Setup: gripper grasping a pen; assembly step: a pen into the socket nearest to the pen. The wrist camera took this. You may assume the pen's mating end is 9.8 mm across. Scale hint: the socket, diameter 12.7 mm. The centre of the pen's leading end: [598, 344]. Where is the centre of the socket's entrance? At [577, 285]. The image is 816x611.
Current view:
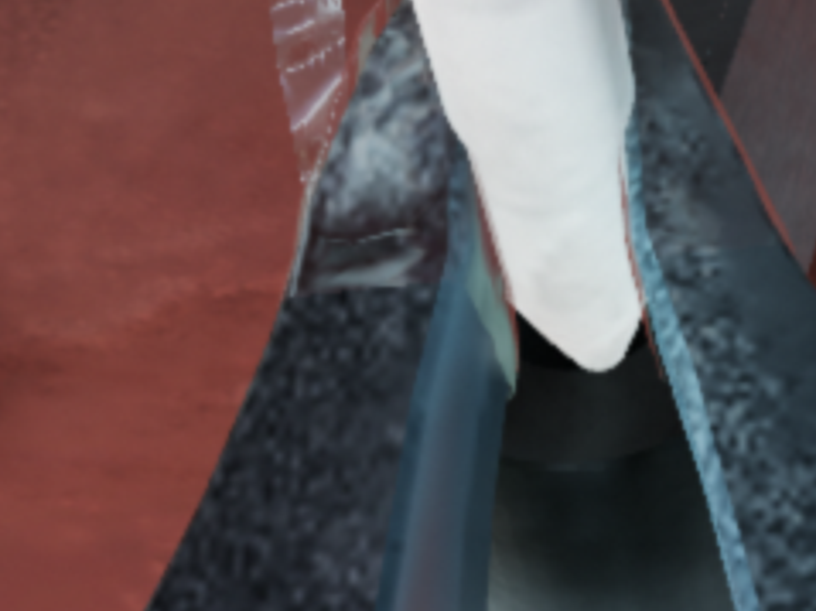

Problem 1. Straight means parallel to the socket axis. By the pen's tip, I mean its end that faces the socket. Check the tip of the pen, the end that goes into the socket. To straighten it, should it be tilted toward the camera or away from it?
Toward the camera

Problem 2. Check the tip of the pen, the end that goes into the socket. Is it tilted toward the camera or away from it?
Away from it

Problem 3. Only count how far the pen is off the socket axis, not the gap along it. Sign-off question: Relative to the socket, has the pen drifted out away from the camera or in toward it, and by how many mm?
In toward the camera, 6.5 mm

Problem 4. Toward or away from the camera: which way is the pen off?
Toward the camera

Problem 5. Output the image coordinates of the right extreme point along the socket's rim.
[676, 264]

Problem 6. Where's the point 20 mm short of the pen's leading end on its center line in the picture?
[558, 175]

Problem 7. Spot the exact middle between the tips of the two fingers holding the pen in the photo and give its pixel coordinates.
[541, 6]

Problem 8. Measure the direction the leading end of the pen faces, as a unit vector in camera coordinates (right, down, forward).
[0.15, 0.59, 0.79]

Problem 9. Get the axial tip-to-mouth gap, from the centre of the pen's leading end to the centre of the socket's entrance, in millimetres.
2.4

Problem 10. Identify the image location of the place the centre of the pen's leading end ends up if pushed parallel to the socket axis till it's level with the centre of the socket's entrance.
[603, 367]

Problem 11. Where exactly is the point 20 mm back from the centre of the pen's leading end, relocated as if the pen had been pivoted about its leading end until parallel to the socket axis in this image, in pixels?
[552, 130]

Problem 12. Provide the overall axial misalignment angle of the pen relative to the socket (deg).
9
